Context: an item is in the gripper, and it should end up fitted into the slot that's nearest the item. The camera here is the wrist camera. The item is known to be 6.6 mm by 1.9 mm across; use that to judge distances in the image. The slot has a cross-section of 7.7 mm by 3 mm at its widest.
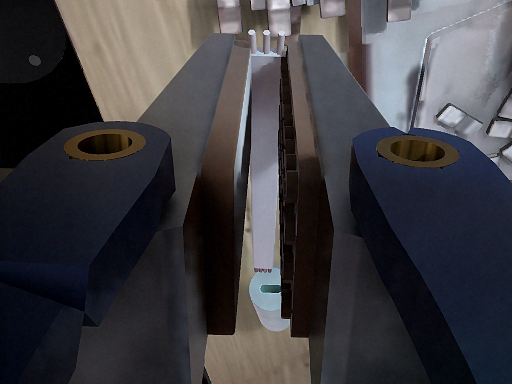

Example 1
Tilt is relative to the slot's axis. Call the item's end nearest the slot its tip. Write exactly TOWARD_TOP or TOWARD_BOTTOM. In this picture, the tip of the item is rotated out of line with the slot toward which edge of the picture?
TOWARD_BOTTOM

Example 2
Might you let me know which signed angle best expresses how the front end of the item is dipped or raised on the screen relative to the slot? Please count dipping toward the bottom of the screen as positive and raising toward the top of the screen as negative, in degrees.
+6°
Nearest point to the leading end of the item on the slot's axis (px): (268,277)
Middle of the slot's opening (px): (270,288)
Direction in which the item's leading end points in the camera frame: [0.01, 0.47, 0.88]
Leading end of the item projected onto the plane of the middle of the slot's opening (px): (266,282)
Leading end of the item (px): (262,270)
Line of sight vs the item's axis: 20°
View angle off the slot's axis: 12°

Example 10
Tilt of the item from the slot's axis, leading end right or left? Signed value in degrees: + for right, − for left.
-4

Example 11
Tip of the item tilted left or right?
Left
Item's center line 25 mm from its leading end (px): (263,241)

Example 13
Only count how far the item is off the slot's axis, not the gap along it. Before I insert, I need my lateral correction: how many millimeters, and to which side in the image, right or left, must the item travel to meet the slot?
1.8 mm, right

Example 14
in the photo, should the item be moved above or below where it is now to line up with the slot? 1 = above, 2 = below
2

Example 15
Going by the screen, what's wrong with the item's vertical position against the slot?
It's high

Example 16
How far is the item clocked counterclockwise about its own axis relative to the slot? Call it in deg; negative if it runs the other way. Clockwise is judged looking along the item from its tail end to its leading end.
0
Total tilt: 7°
